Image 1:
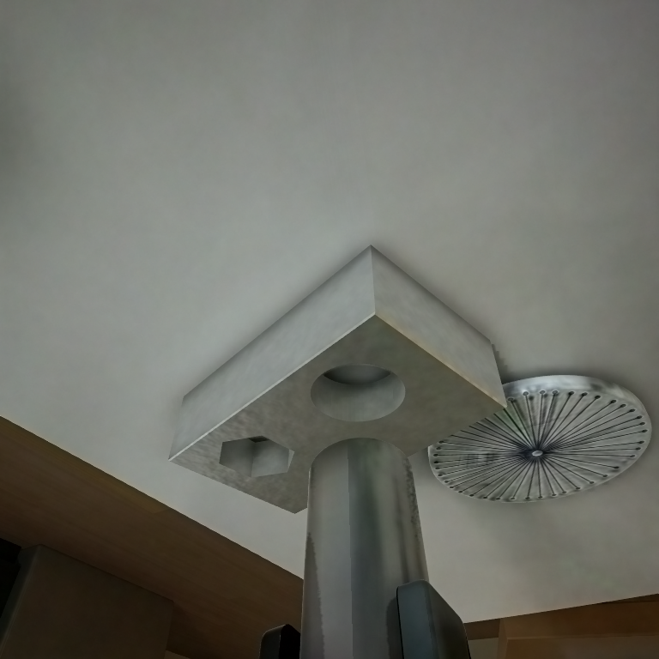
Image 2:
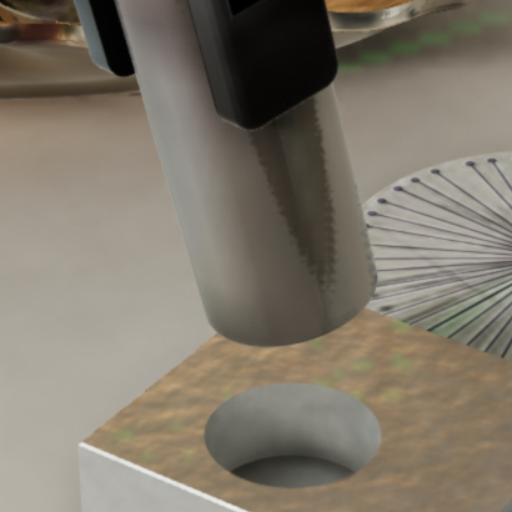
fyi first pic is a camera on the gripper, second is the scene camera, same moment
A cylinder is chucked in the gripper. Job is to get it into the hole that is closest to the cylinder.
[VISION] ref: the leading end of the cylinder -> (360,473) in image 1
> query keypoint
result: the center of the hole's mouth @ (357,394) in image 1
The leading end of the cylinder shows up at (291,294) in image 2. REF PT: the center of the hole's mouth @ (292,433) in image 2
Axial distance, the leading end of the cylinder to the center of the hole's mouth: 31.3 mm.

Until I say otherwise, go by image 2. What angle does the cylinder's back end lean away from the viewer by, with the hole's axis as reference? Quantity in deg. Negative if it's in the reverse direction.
-2
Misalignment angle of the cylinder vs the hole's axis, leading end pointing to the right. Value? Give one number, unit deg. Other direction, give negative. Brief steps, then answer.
Leading end at (291,294)
30 mm back along its center line: (255,156)
If it were straight, that would be at (292,150)
The difference has a component of 36.6 px to the left
At about 5.74 px/mm, that's 36.6 / 5.74 = 6.4 mm
Its back end leans asin(6.4 / 30) = 12° that way, so its leading end points to the right
Final answer: 12
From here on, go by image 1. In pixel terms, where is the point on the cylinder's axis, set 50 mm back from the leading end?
(368,635)
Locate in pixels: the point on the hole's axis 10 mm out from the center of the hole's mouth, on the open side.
(358,417)
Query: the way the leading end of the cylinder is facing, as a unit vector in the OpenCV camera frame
[0.01, -0.55, 0.84]
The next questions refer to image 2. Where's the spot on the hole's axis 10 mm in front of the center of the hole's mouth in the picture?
(292,390)
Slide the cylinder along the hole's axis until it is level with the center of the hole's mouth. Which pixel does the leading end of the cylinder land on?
(291,433)
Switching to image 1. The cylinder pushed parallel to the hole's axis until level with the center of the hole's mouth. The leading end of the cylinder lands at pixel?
(357,393)
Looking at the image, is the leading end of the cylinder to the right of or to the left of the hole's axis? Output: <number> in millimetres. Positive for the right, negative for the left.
0.1
